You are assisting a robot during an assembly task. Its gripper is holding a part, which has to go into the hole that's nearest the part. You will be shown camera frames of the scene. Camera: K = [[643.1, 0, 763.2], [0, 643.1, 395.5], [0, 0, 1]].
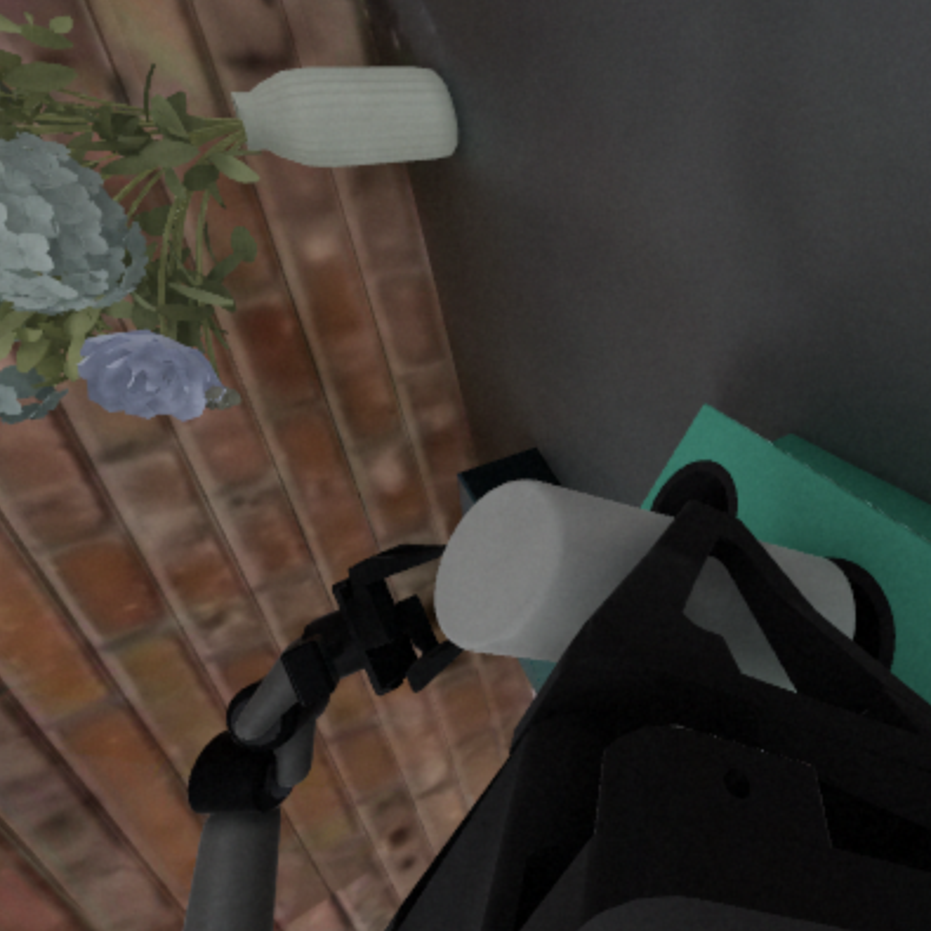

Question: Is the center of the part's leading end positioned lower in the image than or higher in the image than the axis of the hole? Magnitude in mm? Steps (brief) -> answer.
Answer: Leading end at (812, 623), hole at (821, 638)
Gap along the axis ≈ 5.0 mm
Pushed straight in, it lands at (822, 626)
Its miss has a component of 11.7 px up in the image
Scale that way ≈ 3.91 px/mm
Offset = 11.7 / 3.91 = 3.0 mm
=> higher, 3.0 mm
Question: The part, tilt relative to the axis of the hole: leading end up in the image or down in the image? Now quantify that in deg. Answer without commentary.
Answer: up, 4°
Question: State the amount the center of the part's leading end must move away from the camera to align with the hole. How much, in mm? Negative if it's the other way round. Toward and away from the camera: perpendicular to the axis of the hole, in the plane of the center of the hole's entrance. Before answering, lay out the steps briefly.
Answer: Leading end at (812, 623), hole at (821, 638)
Gap along the axis ≈ 5.0 mm
Pushed straight in, it lands at (822, 626)
Its miss has a component of 1.9 px farther from the camera
Scale that way ≈ 3.14 px/mm
Offset = 1.9 / 3.14 = 0.6 mm
=> -0.6
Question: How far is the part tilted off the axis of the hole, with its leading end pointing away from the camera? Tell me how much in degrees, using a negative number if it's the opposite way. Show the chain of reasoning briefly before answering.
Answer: If it were straight, the part would be seen about 35° from end-on
It's seen about 50° from end-on
Its rear end leans 50 - 35 = 15° farther from the camera, so its leading end points closer to the camera
=> -15
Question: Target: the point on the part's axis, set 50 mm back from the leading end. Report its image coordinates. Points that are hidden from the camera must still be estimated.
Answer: (644, 589)
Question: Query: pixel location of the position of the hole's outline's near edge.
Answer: (878, 655)
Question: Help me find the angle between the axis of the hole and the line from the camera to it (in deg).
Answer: 34°
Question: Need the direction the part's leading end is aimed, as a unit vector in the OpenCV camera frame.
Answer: [0.80, 0.33, 0.51]
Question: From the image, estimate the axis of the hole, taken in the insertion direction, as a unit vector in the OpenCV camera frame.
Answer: [0.60, 0.41, 0.68]
